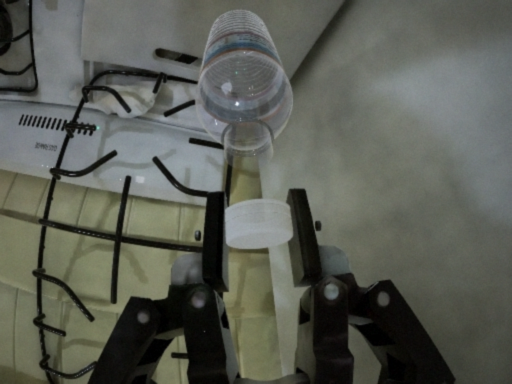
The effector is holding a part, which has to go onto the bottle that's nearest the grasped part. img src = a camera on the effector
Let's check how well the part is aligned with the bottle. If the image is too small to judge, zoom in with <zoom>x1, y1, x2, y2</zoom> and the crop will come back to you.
<zoom>140, 70, 340, 270</zoom>
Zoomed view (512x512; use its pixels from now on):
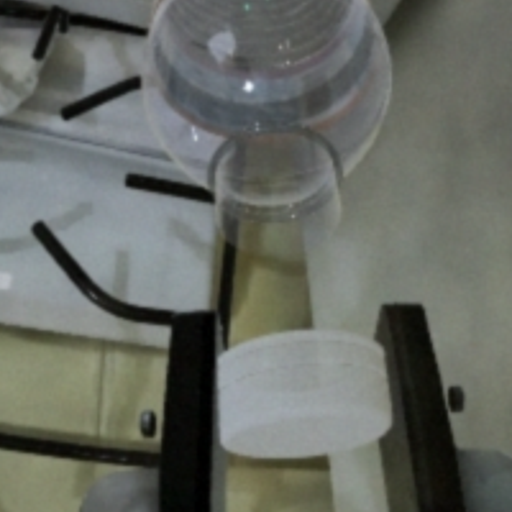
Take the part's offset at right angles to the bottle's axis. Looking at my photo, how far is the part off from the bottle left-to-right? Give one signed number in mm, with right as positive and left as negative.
+1 mm
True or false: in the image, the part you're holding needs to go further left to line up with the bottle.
True
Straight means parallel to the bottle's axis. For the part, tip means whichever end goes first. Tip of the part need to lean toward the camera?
No
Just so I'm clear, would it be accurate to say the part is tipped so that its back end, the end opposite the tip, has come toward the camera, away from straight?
No
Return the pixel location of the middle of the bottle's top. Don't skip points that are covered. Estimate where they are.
(275, 179)
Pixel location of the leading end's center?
(298, 366)
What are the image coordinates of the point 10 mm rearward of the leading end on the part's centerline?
(304, 425)
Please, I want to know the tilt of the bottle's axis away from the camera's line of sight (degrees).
45 degrees
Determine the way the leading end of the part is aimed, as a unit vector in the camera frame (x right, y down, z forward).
[-0.10, -0.89, 0.45]
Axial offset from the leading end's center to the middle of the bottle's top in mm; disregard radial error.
43 mm
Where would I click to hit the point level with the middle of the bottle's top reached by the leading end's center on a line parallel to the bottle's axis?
(279, 179)
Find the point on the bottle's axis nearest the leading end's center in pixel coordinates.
(293, 367)
